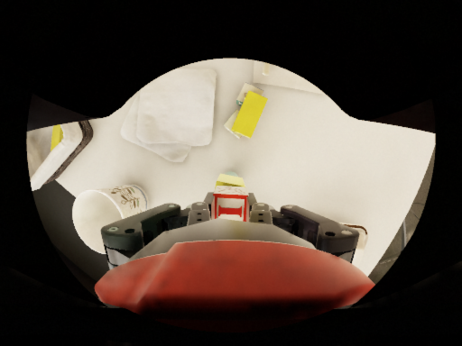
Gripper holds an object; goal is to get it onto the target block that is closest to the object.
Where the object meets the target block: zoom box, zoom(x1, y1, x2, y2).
zoom(190, 150, 290, 250)
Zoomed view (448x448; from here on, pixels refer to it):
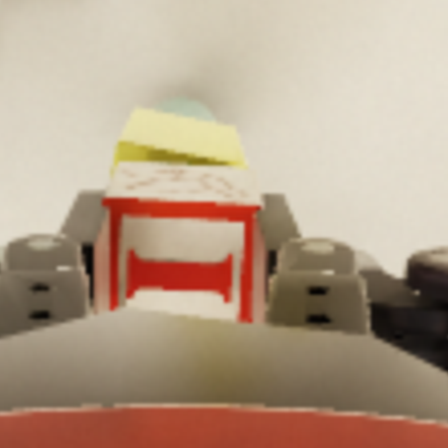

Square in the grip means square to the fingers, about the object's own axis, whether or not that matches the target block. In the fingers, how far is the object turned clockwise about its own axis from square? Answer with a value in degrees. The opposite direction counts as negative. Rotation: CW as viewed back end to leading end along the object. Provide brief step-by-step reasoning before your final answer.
Across its leading end, its midline runs from (115, 226) to (252, 233)
Square in the fingers, that would run from (115, 229) to (252, 231)
So it's rolled about 2° clockwise
Final answer: 2

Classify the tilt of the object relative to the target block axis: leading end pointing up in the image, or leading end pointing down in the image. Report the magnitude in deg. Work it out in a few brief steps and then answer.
Leading end at (183, 230)
20 mm back along its center line: (181, 260)
If it were straight, that would be at (183, 256)
The difference has a component of 3.5 px down in the image
At about 4.82 px/mm, that's 3.5 / 4.82 = 0.7 mm
Its back end leans asin(0.7 / 20) = 2° that way, so its leading end points up in the image
Final answer: 2° up

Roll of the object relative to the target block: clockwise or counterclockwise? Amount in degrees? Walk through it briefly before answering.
Across its leading end, its midline runs from (115, 226) to (252, 233)
Matched to the target block, that would run from (116, 217) to (250, 243)
So it's rolled about 9° counterclockwise
Final answer: 9° counterclockwise

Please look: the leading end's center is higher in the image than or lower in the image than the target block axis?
lower

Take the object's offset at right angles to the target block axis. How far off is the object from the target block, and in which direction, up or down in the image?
2.2 mm down

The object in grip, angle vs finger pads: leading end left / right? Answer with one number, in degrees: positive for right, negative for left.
1

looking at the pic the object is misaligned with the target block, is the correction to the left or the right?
to the left

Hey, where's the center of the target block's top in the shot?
(169, 216)

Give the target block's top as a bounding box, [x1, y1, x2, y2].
[92, 139, 249, 290]

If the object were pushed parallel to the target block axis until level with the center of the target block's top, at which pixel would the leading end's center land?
(183, 226)

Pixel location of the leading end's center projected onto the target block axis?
(169, 220)

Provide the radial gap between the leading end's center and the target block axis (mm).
3.8
